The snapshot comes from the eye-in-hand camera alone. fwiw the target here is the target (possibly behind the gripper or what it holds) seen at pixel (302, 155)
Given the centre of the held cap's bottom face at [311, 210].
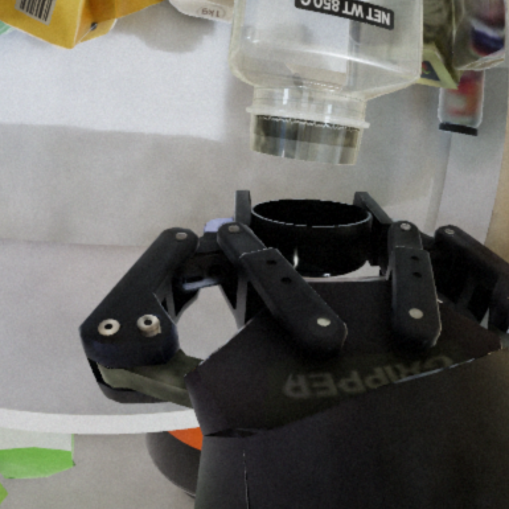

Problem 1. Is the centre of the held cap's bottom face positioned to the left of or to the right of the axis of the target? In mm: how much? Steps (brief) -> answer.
Leading end at [311, 210], target at [302, 155]
Gap along the axis ≈ 22.8 mm
Pushed straight on, it lands at [319, 159]
Its miss has a component of 16.9 px to the right
Scale that way ≈ 2.26 px/mm
Offset = 16.9 / 2.26 = 7.5 mm
Answer: Right, 7.5 mm
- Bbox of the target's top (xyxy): [249, 147, 355, 165]
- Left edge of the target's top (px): [249, 148]
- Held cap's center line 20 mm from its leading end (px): [307, 253]
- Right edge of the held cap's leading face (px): [371, 213]
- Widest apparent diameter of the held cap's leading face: 123 px
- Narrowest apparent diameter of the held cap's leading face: 28 px
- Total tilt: 6°
